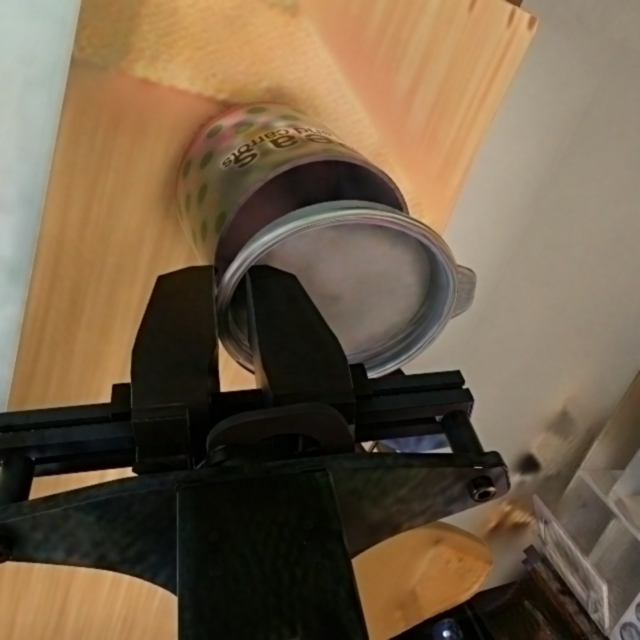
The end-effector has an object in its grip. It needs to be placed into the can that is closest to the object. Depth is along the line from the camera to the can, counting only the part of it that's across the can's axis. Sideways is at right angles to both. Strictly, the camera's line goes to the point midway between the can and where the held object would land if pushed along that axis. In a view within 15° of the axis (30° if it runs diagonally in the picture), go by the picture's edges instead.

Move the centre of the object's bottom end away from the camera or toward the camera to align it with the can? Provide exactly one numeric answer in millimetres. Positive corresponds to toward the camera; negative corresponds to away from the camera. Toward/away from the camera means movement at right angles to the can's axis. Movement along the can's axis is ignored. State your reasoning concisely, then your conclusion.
Leading end at (333, 288), can at (317, 257)
Gap along the axis ≈ 20.7 mm
Pushed straight in, it lands at (306, 254)
Its miss has a component of 9.2 px toward the camera
Scale that way ≈ 2.78 px/mm
Offset = 9.2 / 2.78 = 3.3 mm
=> -3.3

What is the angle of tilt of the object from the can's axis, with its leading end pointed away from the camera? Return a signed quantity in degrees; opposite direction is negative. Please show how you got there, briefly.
Leading end at (333, 288)
10 mm back along its center line: (340, 314)
If it were straight, that would be at (348, 306)
The difference has a component of 1.9 px away from the camera
At about 2.94 px/mm, that's 1.9 / 2.94 = 0.6 mm
Its rear end leans asin(0.6 / 10) = 3° that way, so its leading end points toward the camera
=> -3

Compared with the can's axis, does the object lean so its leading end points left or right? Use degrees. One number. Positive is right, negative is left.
+17
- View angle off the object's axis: 45°
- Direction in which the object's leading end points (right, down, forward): [-0.16, -0.72, 0.68]
